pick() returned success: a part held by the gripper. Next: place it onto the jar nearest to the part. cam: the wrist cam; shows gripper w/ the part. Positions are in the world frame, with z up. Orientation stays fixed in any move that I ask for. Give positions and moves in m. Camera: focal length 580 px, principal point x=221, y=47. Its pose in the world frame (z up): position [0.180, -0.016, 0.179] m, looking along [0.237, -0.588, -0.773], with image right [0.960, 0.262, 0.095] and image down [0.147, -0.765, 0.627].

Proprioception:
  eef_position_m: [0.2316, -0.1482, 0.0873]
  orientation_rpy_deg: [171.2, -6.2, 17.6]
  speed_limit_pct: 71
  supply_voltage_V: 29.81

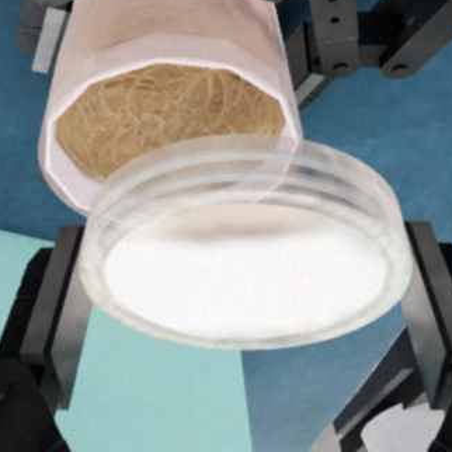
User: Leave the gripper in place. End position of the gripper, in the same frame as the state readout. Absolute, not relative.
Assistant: [0.2316, -0.1482, 0.0873]
